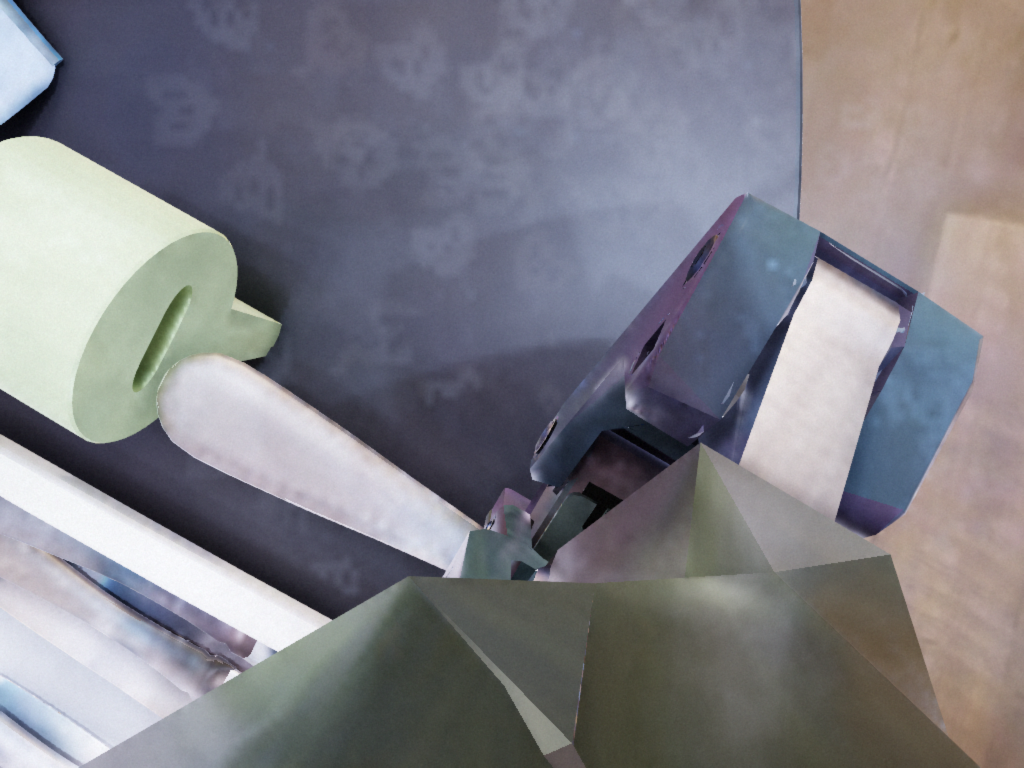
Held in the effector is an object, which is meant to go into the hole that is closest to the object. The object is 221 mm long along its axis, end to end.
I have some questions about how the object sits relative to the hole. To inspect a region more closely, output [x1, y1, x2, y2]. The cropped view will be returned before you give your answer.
[50, 160, 570, 680]
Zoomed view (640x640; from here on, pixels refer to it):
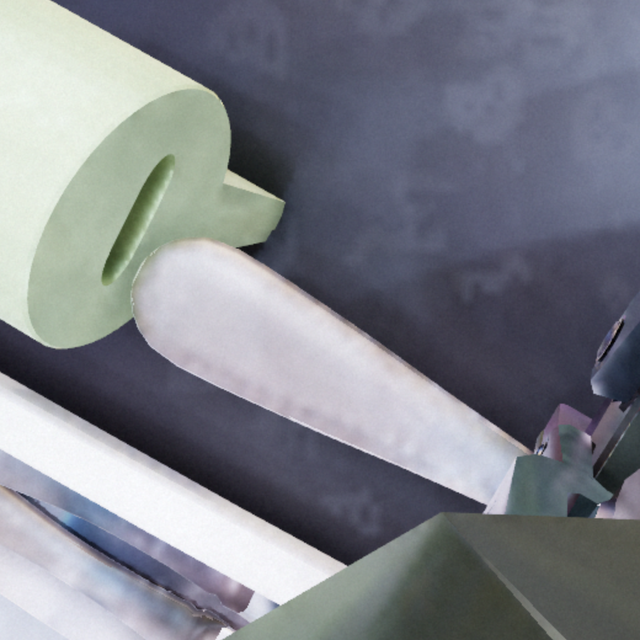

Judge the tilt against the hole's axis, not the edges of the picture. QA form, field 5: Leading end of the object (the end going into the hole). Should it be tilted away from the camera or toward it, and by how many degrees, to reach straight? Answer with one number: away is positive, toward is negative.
9°

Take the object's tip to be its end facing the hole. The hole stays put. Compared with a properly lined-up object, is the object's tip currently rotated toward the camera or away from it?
The tip is rotated 9° toward the camera.

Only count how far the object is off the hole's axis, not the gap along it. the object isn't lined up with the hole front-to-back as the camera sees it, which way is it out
back, away from the camera

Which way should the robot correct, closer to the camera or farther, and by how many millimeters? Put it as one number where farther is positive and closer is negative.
-5 mm
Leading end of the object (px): (139, 268)
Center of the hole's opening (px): (138, 220)
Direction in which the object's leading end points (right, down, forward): [-0.87, -0.50, -0.04]
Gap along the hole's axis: 0.002 m
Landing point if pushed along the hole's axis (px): (128, 262)
